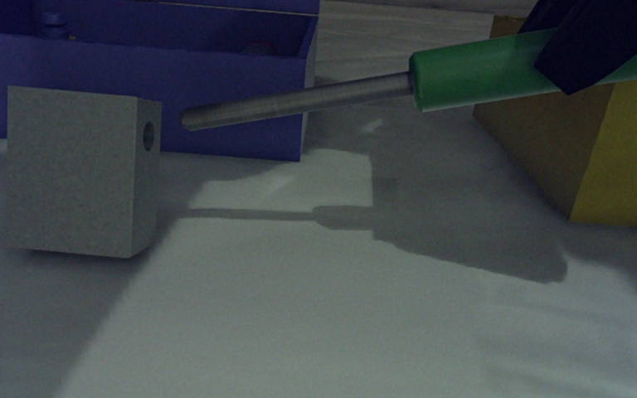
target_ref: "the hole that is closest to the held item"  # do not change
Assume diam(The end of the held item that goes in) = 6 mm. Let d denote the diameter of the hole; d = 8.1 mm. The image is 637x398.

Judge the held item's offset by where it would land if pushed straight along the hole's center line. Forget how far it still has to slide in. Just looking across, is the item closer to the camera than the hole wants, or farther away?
closer
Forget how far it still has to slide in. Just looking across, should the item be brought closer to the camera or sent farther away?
farther away
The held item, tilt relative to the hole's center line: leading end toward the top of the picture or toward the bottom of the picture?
down
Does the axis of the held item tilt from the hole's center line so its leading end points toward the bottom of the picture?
yes
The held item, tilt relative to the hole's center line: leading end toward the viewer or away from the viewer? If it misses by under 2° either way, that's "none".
away
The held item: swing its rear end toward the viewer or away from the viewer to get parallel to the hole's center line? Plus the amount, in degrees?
4° away
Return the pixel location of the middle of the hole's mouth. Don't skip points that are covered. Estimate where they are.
[148, 136]
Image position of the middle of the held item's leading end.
[181, 120]
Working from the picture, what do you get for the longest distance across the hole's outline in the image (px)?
31
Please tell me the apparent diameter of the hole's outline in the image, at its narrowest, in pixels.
11
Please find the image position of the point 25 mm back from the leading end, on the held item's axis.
[274, 105]
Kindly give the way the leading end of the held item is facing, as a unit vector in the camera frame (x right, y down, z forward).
[-0.98, 0.14, 0.12]
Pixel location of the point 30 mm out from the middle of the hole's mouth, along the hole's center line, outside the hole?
[259, 146]
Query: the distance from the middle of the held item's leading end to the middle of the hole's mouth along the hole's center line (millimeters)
9.3
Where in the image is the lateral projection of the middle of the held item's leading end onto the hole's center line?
[183, 139]
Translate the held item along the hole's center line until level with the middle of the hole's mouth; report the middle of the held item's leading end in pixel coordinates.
[146, 117]
